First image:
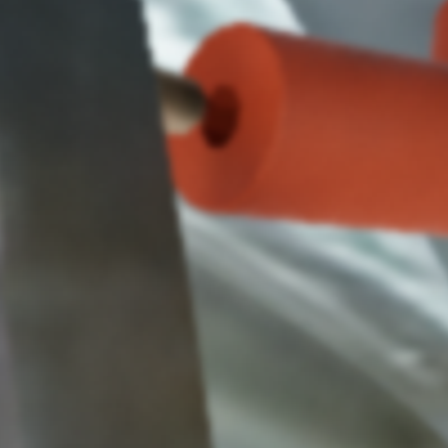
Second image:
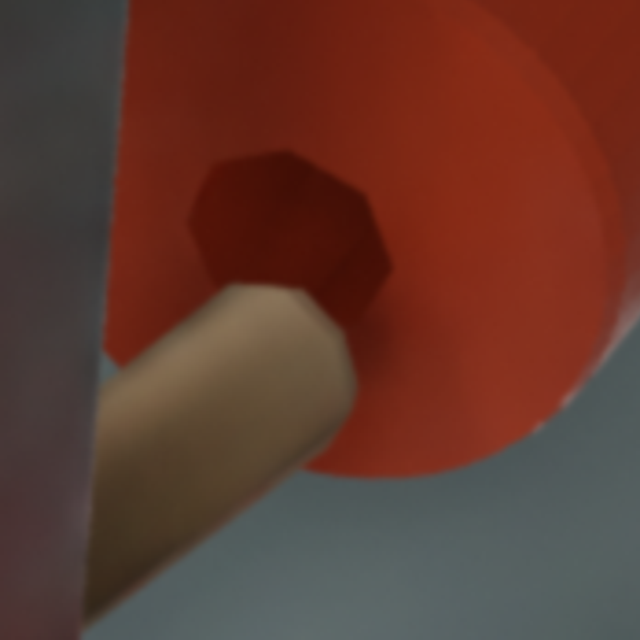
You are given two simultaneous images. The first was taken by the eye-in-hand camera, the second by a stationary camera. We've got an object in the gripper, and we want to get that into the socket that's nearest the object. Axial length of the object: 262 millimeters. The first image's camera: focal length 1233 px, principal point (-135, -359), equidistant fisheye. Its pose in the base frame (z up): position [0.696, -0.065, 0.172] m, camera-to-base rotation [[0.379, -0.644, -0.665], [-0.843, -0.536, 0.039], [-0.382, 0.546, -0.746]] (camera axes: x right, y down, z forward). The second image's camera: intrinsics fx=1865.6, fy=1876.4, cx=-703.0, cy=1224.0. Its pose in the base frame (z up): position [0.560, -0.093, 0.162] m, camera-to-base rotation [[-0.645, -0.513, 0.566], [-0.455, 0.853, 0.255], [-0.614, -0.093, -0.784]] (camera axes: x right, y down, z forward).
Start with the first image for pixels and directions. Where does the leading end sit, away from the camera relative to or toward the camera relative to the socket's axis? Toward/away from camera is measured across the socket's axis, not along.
Away
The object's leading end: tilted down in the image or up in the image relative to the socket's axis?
Down
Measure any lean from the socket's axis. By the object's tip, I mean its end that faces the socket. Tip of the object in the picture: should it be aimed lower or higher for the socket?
higher
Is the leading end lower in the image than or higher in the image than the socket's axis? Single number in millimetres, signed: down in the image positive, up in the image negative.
-0.1
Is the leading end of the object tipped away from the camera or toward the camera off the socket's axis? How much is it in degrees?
Away, 14°
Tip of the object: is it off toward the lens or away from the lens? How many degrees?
Away from the lens, 14°
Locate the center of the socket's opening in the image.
(220, 116)
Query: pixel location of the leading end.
(189, 109)
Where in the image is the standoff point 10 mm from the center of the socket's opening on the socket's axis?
(146, 102)
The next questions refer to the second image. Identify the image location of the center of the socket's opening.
(286, 244)
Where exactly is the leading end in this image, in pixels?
(307, 345)
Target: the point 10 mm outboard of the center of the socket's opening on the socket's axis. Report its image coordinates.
(110, 456)
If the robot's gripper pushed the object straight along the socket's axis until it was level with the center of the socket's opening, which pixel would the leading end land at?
(350, 293)
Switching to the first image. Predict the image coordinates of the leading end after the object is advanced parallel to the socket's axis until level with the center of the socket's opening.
(206, 112)
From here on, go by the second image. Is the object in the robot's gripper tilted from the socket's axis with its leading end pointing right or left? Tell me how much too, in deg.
Right, 14°
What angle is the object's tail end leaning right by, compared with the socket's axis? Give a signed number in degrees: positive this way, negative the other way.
-14
